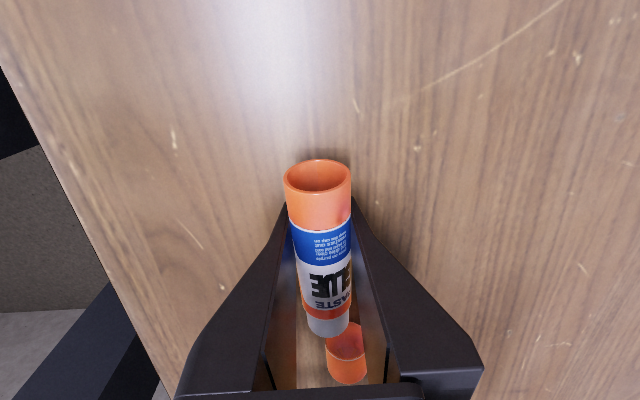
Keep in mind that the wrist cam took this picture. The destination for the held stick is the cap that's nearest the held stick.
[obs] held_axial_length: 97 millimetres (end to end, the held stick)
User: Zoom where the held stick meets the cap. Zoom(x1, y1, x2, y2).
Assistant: zoom(210, 170, 440, 400)
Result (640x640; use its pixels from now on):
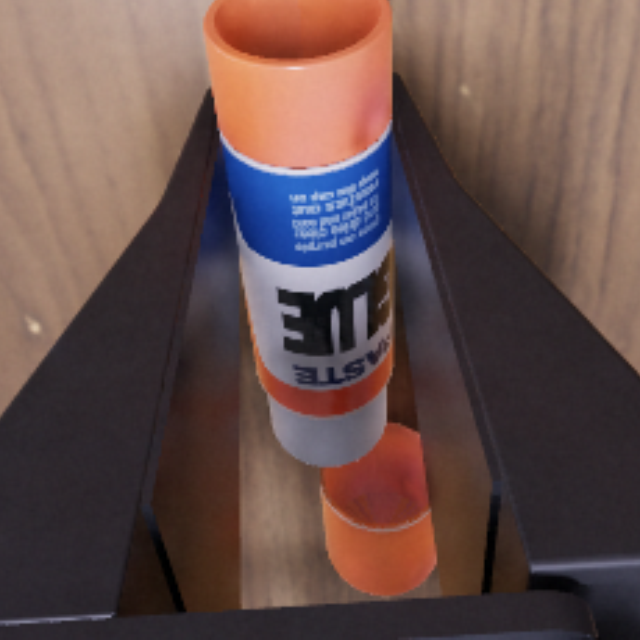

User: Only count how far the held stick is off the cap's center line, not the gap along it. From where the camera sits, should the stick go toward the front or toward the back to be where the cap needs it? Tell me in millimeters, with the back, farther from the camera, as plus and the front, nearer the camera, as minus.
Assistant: +2.9 mm

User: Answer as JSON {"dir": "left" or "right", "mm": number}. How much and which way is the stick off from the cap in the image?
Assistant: {"dir": "left", "mm": 10.4}

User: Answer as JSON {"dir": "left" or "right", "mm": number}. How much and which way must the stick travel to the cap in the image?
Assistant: {"dir": "right", "mm": 10.4}

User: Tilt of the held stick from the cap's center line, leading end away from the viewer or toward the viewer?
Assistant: Away

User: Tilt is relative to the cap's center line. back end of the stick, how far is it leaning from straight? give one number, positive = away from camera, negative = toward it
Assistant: -8°

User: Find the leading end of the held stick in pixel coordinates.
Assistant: (329, 412)

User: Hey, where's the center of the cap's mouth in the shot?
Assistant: (380, 471)

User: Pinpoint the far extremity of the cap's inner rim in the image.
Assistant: (376, 423)

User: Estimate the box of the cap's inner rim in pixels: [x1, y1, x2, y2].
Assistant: [324, 424, 436, 523]

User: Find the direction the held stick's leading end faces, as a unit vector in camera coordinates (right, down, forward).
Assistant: [0.06, 0.81, 0.58]

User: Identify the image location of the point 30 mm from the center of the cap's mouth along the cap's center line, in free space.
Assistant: (377, 375)

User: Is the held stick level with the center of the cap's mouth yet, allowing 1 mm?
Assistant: No

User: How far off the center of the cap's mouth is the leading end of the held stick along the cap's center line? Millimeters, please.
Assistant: 23.1 mm

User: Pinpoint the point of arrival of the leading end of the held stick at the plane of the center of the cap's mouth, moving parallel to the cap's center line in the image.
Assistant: (334, 484)

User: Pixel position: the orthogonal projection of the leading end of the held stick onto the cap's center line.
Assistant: (377, 398)
